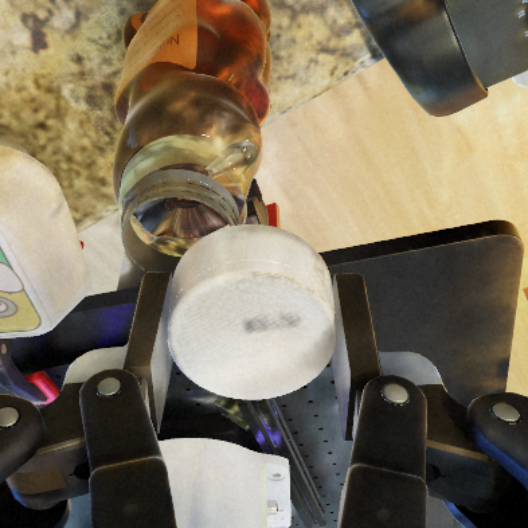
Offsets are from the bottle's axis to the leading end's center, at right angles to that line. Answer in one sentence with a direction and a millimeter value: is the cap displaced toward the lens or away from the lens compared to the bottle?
It is displaced 5.9 mm toward the lens.
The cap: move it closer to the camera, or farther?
Farther
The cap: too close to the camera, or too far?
Too close
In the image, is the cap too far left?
No
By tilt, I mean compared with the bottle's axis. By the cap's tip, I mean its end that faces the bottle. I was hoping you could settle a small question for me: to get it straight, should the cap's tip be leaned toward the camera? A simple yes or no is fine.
Yes
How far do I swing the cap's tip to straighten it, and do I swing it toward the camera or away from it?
10.3°, toward the camera
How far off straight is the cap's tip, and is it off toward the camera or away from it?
10.3°, away from the camera
